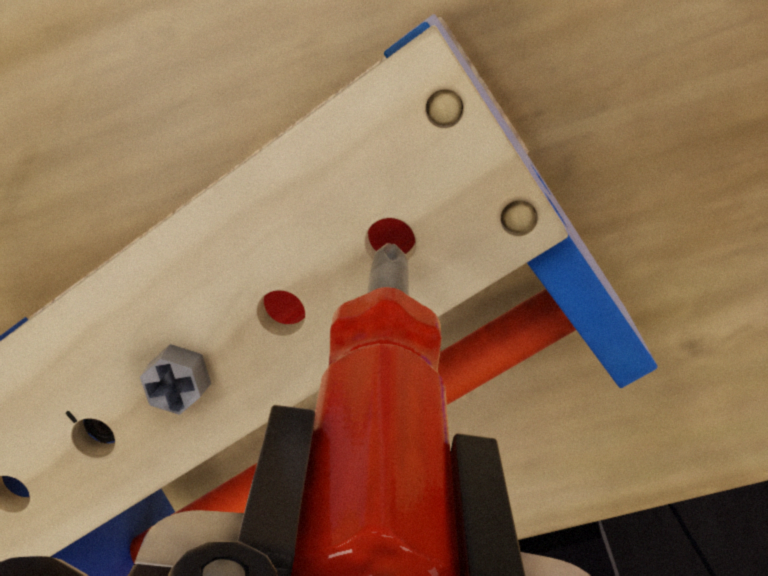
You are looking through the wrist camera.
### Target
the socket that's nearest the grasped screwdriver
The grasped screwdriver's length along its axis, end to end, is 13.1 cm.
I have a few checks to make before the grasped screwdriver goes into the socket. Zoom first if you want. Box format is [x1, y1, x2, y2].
[330, 200, 440, 310]
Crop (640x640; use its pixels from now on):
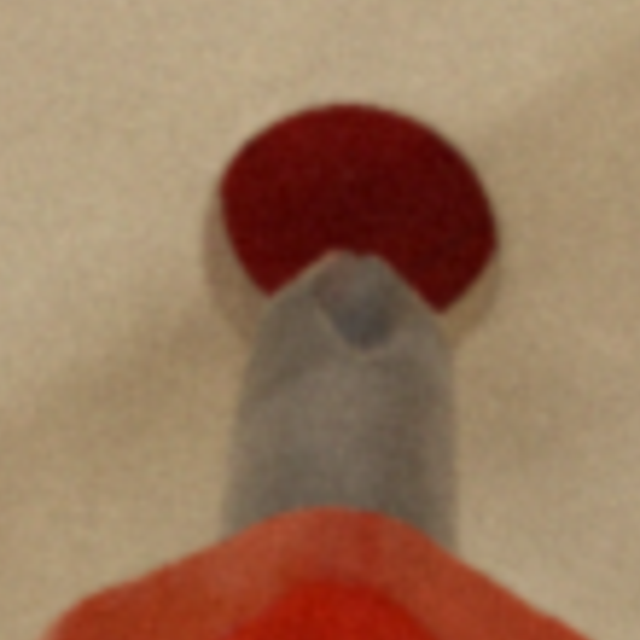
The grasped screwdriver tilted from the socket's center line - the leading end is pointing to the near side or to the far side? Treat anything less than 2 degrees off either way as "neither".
Near side
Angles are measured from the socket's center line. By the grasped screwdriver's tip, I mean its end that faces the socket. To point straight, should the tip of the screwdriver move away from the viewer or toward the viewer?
away
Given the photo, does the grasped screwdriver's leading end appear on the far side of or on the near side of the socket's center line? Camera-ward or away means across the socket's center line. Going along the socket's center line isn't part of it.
Near side
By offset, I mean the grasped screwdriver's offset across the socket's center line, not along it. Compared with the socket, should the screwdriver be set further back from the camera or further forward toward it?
Further back
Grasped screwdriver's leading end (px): (351, 288)
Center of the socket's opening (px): (349, 249)
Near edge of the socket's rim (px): (384, 111)
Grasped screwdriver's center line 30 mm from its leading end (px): (336, 551)
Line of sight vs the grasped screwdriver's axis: 22 degrees
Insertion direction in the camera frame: [0.08, -0.34, 0.94]
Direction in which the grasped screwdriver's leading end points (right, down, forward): [0.03, -0.41, 0.91]
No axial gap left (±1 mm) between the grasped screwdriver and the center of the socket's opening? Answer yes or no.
No
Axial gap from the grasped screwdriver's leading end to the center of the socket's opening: 9 mm
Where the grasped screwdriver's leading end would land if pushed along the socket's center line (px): (365, 232)
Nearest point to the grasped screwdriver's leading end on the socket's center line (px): (334, 305)
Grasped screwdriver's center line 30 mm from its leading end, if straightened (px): (298, 497)
